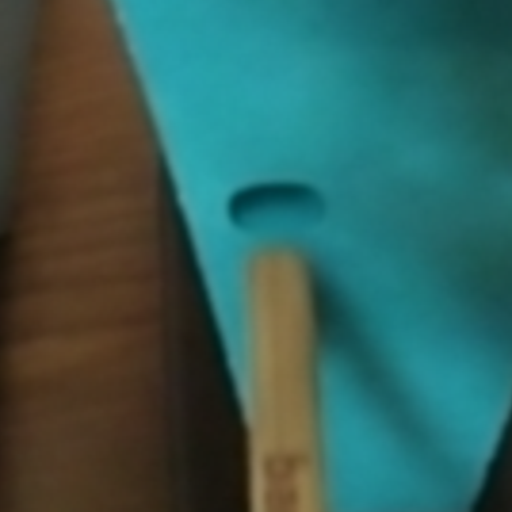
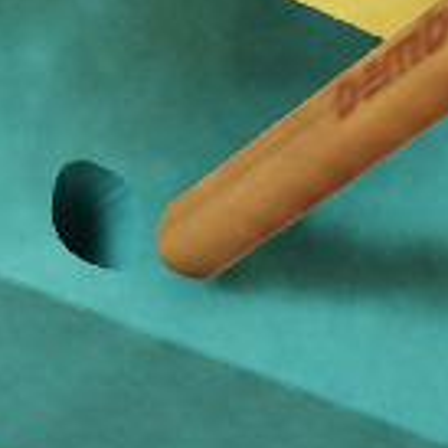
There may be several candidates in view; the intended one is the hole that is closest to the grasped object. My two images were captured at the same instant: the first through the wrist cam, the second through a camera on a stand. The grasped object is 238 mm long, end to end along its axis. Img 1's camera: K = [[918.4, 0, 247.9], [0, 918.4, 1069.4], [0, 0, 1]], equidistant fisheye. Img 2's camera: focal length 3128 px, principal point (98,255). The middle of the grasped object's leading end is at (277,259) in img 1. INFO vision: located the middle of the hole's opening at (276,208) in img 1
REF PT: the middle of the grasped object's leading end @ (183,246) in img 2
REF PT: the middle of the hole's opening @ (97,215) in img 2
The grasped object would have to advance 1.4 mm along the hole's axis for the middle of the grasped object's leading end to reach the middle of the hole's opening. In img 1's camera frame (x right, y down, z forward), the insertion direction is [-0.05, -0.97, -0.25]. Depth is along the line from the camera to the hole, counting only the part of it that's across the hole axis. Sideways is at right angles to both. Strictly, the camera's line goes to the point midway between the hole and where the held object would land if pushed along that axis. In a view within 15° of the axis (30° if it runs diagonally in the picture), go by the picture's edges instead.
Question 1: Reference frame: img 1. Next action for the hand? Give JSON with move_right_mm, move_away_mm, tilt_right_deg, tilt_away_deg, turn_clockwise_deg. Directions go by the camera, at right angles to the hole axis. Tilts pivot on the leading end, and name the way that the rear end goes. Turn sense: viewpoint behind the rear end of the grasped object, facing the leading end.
{"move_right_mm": 0.3, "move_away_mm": -8.5, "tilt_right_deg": 1, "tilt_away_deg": 3, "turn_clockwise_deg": 0}
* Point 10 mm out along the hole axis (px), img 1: (282,276)
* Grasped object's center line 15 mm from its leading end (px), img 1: (282,358)
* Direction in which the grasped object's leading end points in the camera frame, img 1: [-0.03, -0.98, -0.20]
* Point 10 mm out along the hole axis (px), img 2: (161,171)
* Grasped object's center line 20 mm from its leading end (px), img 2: (307,156)
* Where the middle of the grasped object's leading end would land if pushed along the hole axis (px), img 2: (174,252)
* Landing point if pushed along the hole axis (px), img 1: (276,250)
